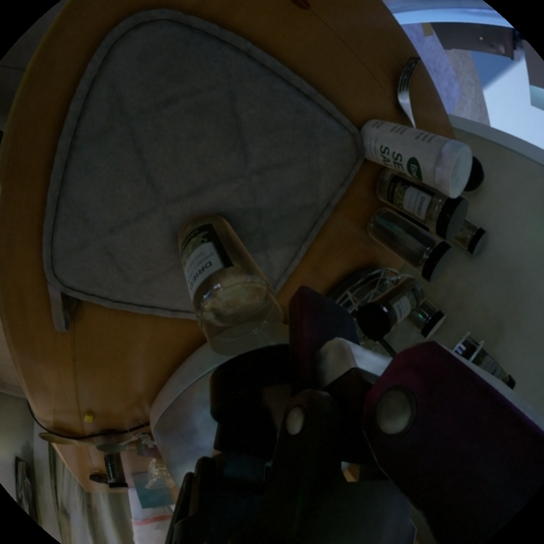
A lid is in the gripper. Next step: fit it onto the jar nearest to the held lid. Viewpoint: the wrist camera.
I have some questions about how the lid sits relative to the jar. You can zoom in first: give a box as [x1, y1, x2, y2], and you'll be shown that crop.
[110, 210, 390, 490]
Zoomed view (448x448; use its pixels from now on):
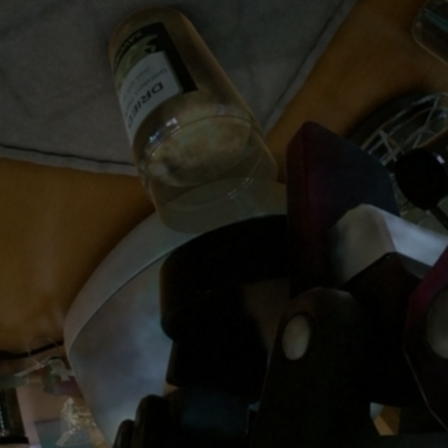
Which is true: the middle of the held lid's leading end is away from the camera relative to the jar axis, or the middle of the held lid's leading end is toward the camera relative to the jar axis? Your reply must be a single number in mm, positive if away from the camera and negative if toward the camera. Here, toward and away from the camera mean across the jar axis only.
-10
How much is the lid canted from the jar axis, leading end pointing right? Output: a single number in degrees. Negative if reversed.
16
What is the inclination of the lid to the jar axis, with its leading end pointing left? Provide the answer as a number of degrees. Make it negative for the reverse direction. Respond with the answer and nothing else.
-16
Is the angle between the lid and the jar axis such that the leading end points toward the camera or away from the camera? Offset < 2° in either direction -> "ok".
away
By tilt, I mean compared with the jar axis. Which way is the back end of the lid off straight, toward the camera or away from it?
Toward the camera, by 5°.
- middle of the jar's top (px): [219, 194]
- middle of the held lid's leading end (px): [265, 274]
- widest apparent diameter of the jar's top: 130 px
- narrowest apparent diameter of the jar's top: 77 px
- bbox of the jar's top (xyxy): [156, 145, 277, 234]
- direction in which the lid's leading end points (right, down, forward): [-0.15, -0.60, 0.79]
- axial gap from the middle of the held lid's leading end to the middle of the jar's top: 31 mm
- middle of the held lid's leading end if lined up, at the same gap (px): [270, 290]
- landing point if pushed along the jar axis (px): [211, 171]
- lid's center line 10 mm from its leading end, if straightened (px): [288, 315]
